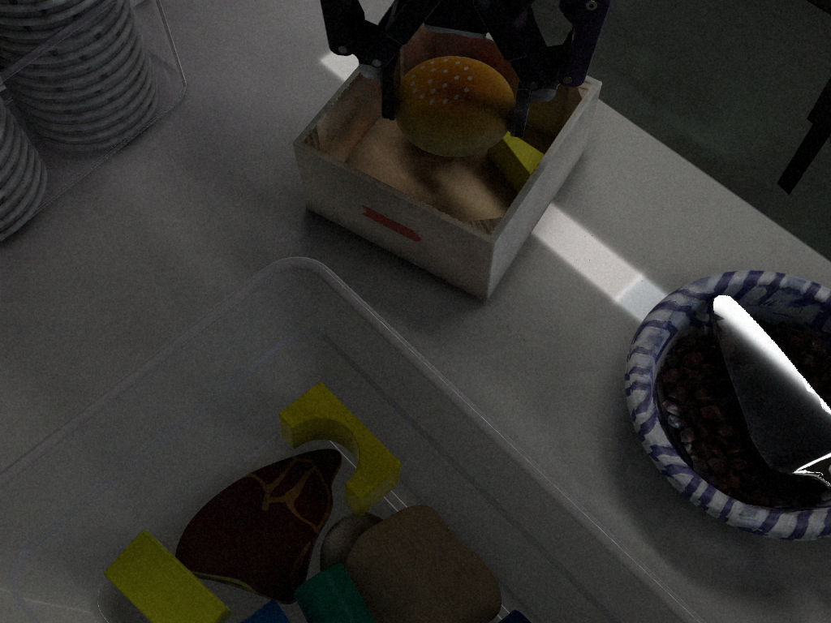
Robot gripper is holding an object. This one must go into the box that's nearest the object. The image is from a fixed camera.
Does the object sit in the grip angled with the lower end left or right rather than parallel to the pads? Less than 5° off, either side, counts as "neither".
neither
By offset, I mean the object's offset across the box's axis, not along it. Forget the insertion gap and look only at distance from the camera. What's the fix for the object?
Move it away from the camera.
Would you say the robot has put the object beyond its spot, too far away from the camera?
No
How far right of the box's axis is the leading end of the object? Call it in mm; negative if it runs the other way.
2
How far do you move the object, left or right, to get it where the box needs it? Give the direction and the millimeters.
2 mm left
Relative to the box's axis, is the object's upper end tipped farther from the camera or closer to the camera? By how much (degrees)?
Farther, 1.2°
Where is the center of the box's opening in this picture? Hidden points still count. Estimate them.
(449, 112)
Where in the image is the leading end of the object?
(453, 111)
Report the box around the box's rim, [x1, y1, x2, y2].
[301, 6, 593, 236]
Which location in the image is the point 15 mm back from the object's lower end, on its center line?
(454, 93)
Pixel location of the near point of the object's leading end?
(452, 158)
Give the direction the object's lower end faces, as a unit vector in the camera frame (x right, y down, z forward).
[0.00, 0.49, 0.87]
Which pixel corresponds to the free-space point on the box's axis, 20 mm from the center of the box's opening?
(450, 88)
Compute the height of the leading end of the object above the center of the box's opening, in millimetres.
6 mm
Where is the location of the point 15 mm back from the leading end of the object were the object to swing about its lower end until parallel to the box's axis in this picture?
(454, 93)
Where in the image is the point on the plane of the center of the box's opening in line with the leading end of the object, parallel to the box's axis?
(453, 118)
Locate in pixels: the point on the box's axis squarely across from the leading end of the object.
(449, 105)
